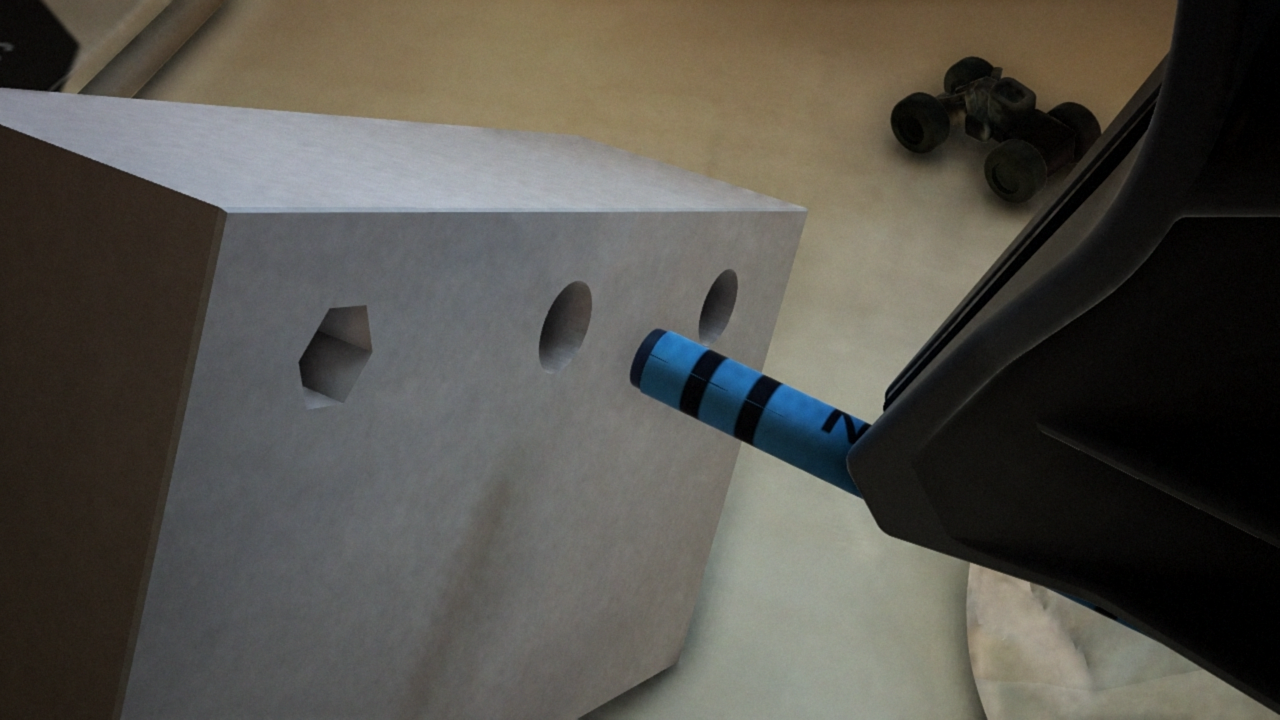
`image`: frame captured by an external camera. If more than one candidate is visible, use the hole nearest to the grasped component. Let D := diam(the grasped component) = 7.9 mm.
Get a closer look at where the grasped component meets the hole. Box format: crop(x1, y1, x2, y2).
crop(470, 130, 910, 570)
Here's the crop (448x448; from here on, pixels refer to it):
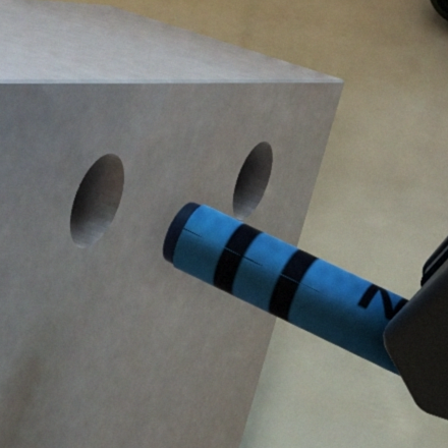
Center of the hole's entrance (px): (97, 200)
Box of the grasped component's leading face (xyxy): [160, 200, 192, 259]
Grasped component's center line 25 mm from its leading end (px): (374, 323)
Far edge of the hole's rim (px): (117, 208)
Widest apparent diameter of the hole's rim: 99 px
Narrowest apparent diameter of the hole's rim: 44 px
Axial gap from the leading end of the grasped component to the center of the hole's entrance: 10.8 mm
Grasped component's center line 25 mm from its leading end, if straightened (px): (376, 304)
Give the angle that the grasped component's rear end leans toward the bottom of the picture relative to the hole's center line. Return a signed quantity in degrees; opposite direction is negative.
+5
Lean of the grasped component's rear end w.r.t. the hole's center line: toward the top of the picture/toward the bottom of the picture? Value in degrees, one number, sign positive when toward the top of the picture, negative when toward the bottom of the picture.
-5
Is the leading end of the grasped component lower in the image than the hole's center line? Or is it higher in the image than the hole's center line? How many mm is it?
Higher, 0.1 mm
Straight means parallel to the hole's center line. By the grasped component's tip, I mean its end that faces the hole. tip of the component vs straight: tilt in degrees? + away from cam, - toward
-7°
